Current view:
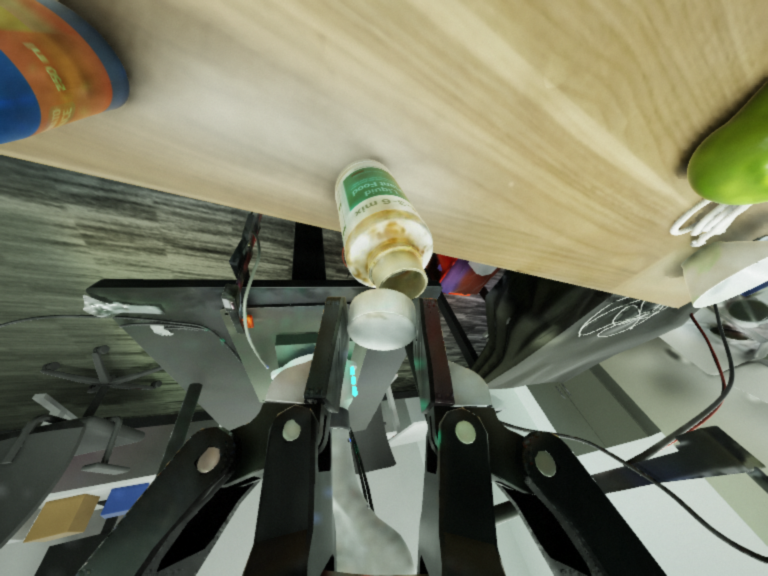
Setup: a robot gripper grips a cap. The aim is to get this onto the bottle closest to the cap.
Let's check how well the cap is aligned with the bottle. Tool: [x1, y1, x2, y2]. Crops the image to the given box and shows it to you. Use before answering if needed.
[310, 190, 480, 360]
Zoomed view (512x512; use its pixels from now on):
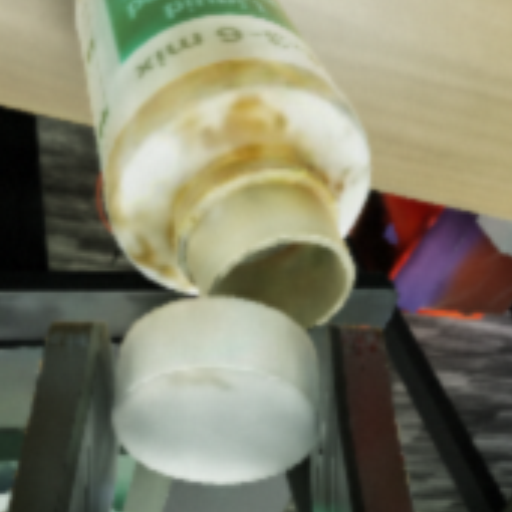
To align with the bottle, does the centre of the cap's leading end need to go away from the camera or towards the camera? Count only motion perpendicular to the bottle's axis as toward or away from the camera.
towards
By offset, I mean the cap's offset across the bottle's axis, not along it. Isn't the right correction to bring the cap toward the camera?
Yes
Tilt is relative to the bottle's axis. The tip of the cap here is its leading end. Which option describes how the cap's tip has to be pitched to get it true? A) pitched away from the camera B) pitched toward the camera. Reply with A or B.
B
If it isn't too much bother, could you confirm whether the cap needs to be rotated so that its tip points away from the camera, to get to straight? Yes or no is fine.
No
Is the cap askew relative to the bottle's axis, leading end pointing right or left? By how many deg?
14 degrees right
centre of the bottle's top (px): (281, 294)
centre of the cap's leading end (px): (218, 363)
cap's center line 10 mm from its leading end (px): (215, 424)
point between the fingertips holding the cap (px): (217, 357)
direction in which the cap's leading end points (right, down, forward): [0.03, -0.71, 0.70]
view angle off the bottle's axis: 50 degrees
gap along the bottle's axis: 4 mm
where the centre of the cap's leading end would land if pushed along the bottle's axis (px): (211, 339)
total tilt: 15 degrees
